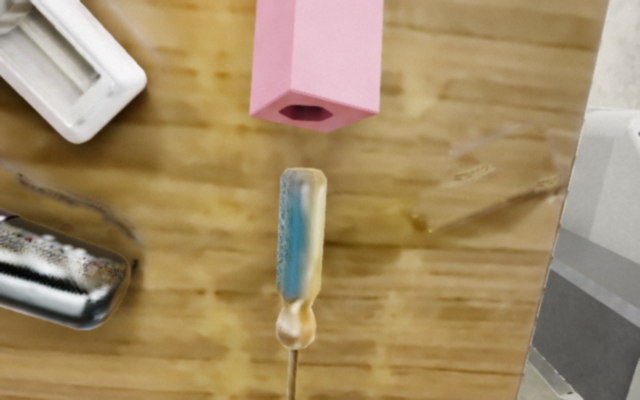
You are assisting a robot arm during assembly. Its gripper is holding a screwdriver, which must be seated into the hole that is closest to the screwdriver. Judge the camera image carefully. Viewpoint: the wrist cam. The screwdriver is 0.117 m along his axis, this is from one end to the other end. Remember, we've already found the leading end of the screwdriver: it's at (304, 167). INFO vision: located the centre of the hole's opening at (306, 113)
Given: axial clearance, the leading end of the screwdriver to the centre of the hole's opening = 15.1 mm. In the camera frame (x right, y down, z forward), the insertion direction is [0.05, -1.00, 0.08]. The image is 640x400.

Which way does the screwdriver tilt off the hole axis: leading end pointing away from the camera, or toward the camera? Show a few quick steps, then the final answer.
If it were straight, the screwdriver would be seen about 81° from end-on
It's seen about 96° from end-on
Its rear end leans 96 - 81 = 15° away from the camera, so its leading end points toward the camera
Answer: Toward

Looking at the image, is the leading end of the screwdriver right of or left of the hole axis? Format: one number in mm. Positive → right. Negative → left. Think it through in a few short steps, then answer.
Leading end at (304, 167), hole at (306, 113)
Gap along the axis ≈ 15.1 mm
Pushed straight in, it lands at (307, 117)
Its miss has a component of 1.2 px right
Scale that way ≈ 3.42 px/mm
Offset = 1.2 / 3.42 = 0.4 mm
Answer: 0.4

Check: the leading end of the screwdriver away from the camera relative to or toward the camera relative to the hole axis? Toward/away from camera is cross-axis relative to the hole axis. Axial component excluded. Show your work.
Leading end at (304, 167), hole at (306, 113)
Gap along the axis ≈ 15.1 mm
Pushed straight in, it lands at (307, 117)
Its miss has a component of 4.2 px away from the camera
Scale that way ≈ 1.03 px/mm
Offset = 4.2 / 1.03 = 4.1 mm
Answer: Away
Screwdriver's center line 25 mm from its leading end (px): (300, 249)
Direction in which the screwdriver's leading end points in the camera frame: [0.06, -0.98, -0.18]
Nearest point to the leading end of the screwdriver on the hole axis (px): (303, 165)
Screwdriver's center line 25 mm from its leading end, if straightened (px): (299, 253)
